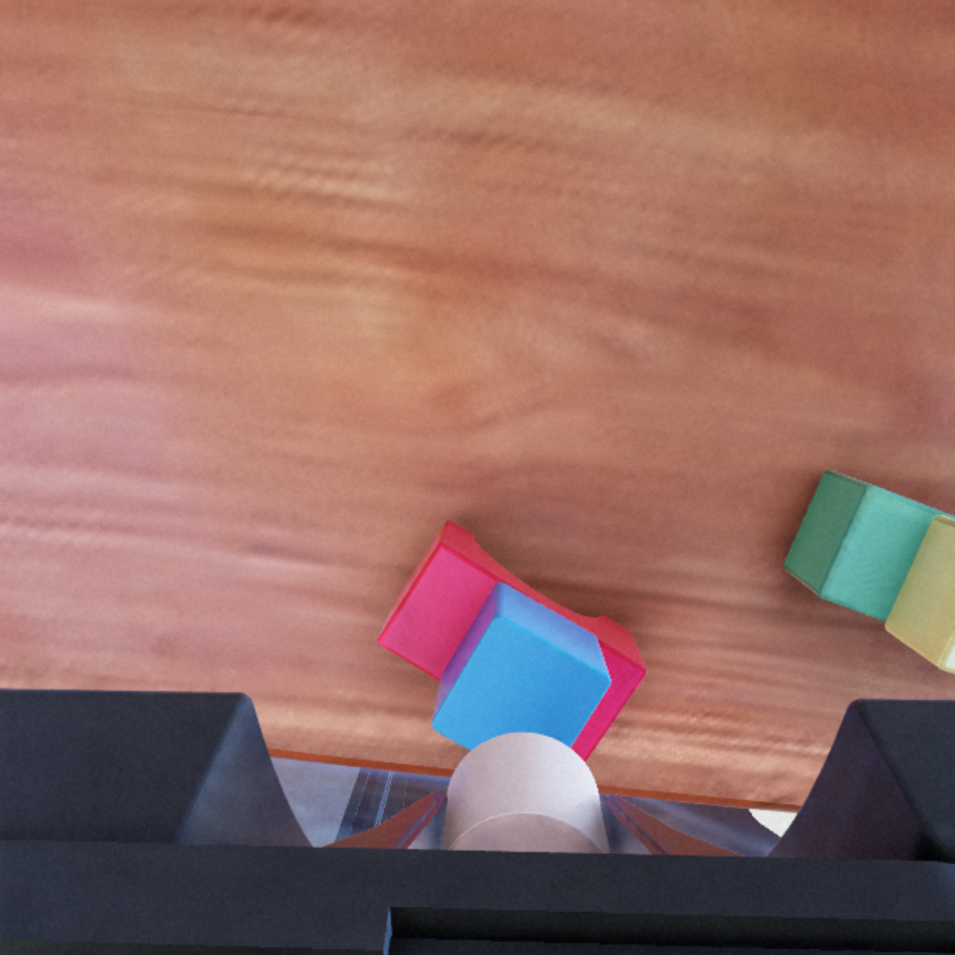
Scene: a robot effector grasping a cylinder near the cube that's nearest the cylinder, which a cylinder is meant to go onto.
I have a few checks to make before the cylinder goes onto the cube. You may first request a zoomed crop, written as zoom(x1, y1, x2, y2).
zoom(250, 420, 730, 900)
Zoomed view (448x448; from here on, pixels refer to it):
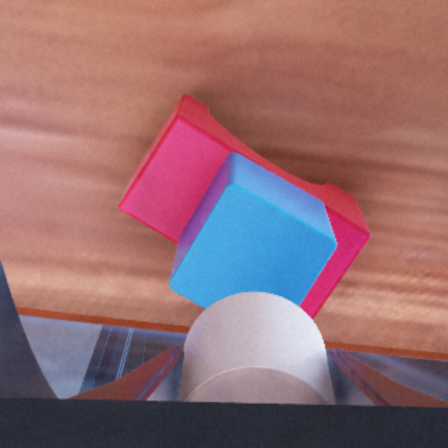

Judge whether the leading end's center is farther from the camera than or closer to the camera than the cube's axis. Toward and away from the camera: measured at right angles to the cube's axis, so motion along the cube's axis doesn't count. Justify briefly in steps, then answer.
Leading end at (254, 358), cube at (252, 265)
Gap along the axis ≈ 25.5 mm
Pushed straight on, it lands at (252, 303)
Its miss has a component of 37.6 px farther from the camera
Scale that way ≈ 4.13 px/mm
Offset = 37.6 / 4.13 = 9.1 mm
Final answer: farther
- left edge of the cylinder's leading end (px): (183, 360)
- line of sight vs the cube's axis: 22°
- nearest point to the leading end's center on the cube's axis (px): (254, 315)
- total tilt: 1°
